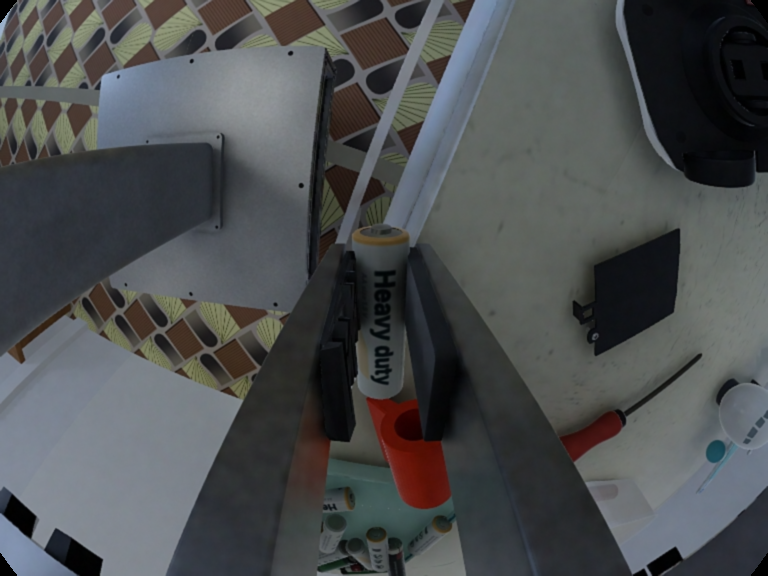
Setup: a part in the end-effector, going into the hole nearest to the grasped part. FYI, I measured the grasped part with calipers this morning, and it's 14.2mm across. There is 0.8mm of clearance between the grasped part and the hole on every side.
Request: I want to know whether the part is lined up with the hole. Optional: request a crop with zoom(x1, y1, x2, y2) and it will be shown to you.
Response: zoom(230, 130, 550, 450)
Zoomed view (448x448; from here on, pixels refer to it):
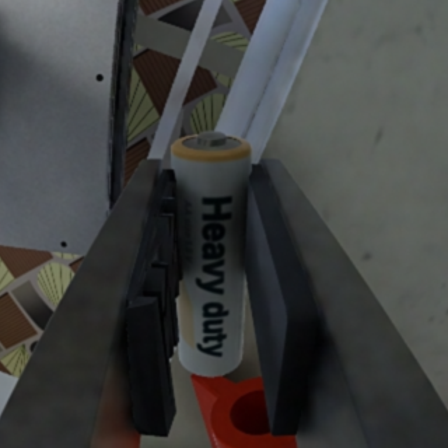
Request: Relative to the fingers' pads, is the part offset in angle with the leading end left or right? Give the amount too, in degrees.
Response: 0°
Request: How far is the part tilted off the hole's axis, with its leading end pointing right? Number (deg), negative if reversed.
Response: -10
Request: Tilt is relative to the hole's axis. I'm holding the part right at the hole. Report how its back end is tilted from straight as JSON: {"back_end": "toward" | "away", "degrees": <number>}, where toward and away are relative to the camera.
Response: {"back_end": "toward", "degrees": 2}
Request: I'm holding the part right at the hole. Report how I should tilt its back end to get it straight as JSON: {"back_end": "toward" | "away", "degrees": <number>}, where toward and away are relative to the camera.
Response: {"back_end": "away", "degrees": 2}
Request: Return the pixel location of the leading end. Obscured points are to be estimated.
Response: x=210, y=357
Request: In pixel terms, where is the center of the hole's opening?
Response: x=259, y=411
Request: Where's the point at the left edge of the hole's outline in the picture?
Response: x=229, y=418
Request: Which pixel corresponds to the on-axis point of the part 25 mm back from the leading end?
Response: x=210, y=262
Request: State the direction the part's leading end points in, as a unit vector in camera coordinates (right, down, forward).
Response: [-0.01, 0.91, 0.42]
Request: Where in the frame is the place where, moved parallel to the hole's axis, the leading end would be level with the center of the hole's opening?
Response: x=226, y=420
